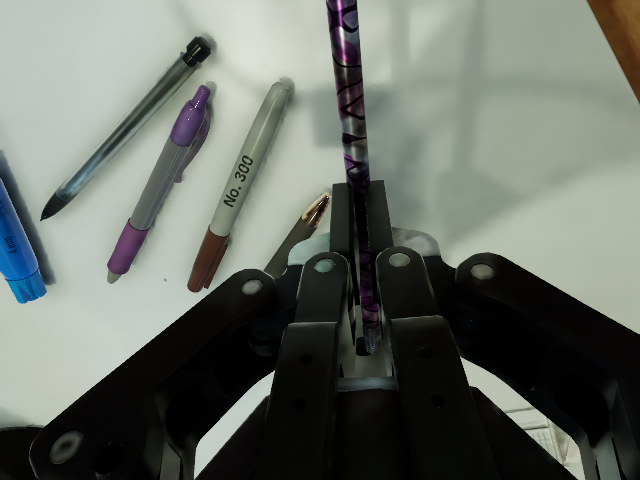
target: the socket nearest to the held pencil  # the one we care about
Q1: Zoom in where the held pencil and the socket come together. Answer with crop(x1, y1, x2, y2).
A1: crop(320, 290, 420, 390)
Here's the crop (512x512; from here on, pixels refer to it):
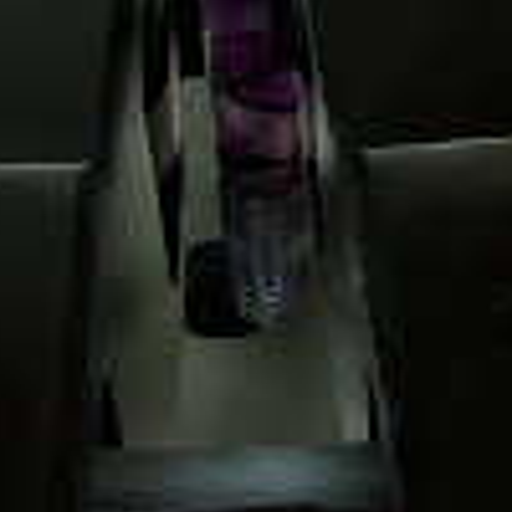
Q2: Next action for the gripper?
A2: Swing the held pencil's rear end 4° to the far side, pivoting on its leading end. Move the held pencil 4.7 mm left and 2.0 mm to the far side. Then push it straight in.
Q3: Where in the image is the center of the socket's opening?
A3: (222,288)
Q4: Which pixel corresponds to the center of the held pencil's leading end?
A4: (276,298)
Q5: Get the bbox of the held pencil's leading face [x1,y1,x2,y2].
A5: [230, 260, 321, 336]
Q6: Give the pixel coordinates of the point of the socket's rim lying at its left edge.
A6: (158,293)
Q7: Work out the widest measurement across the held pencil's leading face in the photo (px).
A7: 92 px
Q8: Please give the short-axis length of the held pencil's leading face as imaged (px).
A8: 75 px
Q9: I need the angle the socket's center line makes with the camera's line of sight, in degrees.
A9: 41°
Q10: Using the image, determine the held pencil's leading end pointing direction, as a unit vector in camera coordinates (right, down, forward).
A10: [0.14, 0.78, 0.61]
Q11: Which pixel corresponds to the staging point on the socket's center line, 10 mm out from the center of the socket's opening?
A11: (213,213)
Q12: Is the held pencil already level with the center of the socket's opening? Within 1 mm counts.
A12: yes
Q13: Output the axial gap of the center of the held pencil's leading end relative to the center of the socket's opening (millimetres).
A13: 0.4 mm
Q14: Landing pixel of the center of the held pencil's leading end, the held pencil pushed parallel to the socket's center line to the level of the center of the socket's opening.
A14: (276,300)
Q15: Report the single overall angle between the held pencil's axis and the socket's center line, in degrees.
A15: 4°
